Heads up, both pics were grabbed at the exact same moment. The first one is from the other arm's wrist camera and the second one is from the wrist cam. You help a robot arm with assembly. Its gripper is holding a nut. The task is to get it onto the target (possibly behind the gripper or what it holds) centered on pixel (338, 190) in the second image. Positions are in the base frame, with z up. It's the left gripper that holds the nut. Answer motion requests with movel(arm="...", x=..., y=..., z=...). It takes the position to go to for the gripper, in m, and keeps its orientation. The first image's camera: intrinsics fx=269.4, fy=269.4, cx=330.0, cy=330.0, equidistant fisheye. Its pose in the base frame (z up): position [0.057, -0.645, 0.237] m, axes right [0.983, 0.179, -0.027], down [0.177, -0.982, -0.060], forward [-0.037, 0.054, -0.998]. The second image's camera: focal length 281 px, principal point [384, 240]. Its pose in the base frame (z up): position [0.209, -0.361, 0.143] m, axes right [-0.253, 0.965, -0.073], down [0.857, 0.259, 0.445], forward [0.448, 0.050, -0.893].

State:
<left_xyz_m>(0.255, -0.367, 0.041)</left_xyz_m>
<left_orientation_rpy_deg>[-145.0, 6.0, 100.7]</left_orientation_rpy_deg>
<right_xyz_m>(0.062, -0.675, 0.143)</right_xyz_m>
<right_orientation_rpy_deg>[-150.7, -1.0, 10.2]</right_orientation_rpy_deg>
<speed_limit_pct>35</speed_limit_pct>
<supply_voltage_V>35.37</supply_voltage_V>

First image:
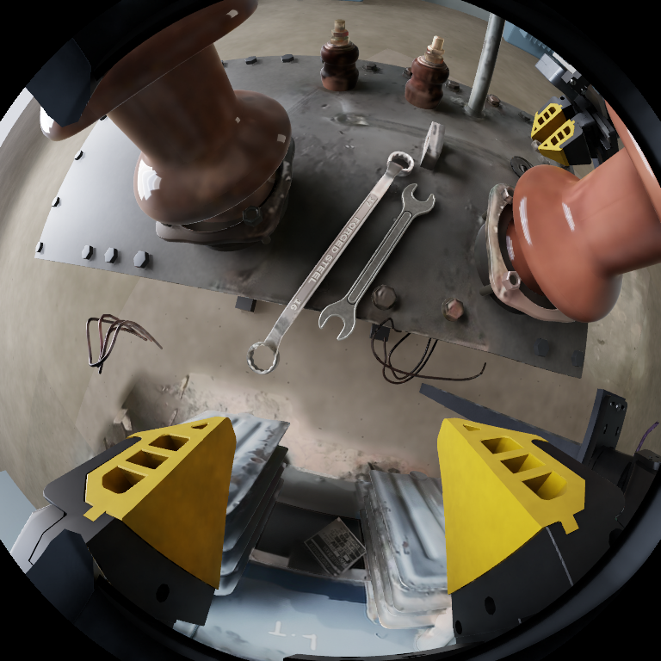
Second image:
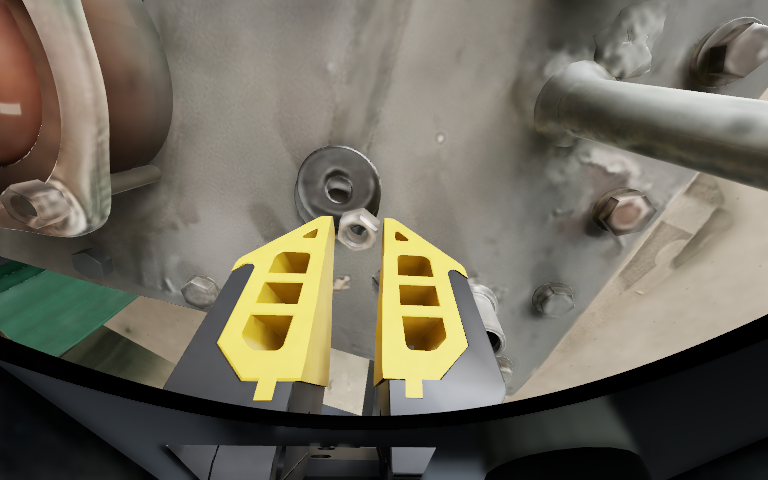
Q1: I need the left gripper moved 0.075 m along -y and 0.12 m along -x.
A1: movel(arm="left", x=0.135, y=-0.442, z=0.041)
